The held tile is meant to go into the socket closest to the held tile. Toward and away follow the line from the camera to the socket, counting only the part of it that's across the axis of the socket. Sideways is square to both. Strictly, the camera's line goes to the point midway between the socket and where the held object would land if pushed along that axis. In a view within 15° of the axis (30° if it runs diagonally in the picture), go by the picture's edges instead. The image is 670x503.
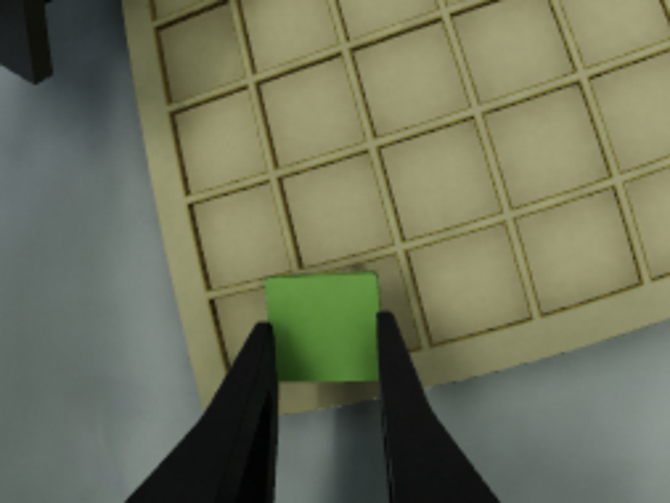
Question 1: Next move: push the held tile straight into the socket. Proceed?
No. Tilt the held tile's back end 11 deg toward the top of the picture and 6 deg away from the viewer, pivoting on its leading end. Turn it 12 deg anticlockwise, as seen from its back end. Shift the held tile 0.7 mm toward the bottom of the picture. Then slide it straight in.
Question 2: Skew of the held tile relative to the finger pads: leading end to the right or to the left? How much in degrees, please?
Can't tell exactly from this view: probably between 0 deg and 36 deg right. I'd look again from closer, or from another side.
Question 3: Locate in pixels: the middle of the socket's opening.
(360, 313)
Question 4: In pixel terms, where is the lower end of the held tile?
(326, 325)
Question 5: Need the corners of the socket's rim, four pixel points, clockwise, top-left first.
(301, 278), (395, 253), (420, 348), (325, 369)
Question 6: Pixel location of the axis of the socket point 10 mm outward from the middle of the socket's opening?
(349, 318)
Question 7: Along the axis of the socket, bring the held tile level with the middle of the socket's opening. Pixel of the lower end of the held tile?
(357, 311)
